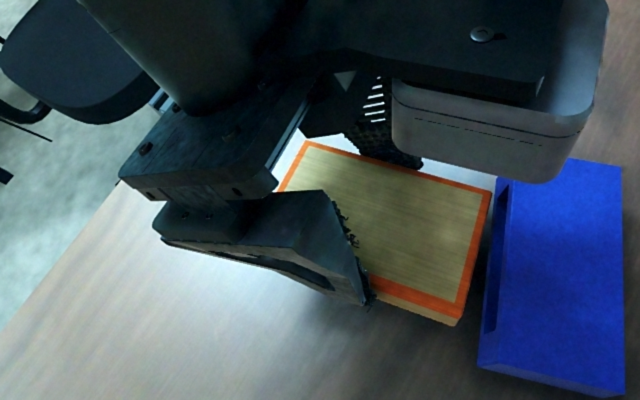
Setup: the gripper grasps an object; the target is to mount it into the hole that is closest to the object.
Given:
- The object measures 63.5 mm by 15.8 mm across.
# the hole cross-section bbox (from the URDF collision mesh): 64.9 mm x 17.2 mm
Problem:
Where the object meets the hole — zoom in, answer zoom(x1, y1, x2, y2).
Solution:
zoom(230, 90, 540, 400)
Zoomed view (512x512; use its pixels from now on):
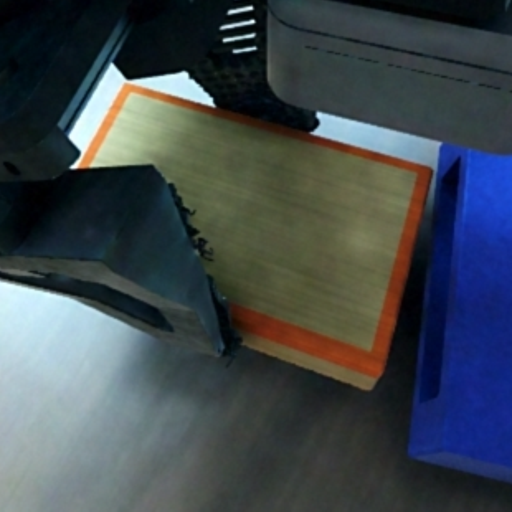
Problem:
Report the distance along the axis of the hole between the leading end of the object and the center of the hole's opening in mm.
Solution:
8.5 mm
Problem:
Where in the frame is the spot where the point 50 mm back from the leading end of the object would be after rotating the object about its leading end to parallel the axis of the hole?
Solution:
[220, 235]
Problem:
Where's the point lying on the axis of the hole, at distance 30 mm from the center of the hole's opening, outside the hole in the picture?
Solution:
[325, 251]
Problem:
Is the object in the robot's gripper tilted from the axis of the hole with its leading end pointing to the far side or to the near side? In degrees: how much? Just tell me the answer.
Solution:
near side, 7°
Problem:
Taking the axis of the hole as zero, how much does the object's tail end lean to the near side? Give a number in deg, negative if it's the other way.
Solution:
-7
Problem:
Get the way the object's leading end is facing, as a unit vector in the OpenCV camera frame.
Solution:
[0.92, 0.29, -0.26]
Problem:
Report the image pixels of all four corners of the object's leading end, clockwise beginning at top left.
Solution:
[435, 165], [384, 373], [371, 393], [421, 196]
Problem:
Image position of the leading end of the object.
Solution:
[404, 274]
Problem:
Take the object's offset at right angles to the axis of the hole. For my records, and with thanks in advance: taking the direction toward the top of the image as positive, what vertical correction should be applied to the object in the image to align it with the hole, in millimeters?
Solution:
+1.5 mm
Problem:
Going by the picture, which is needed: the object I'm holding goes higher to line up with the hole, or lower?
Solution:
higher
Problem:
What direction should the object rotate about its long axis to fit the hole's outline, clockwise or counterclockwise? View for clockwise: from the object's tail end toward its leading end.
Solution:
clockwise
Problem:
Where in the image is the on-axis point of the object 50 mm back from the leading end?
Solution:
[227, 217]
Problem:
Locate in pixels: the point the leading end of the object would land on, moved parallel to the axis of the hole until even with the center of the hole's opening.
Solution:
[437, 281]
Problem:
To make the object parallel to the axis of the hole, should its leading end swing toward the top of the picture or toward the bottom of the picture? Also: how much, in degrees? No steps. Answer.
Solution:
up, 6°
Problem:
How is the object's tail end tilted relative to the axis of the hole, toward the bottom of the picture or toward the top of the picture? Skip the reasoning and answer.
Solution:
up
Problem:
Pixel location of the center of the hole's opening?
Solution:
[440, 276]
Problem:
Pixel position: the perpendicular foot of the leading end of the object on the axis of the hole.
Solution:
[407, 269]
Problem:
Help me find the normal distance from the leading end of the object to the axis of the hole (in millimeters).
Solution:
2.3 mm
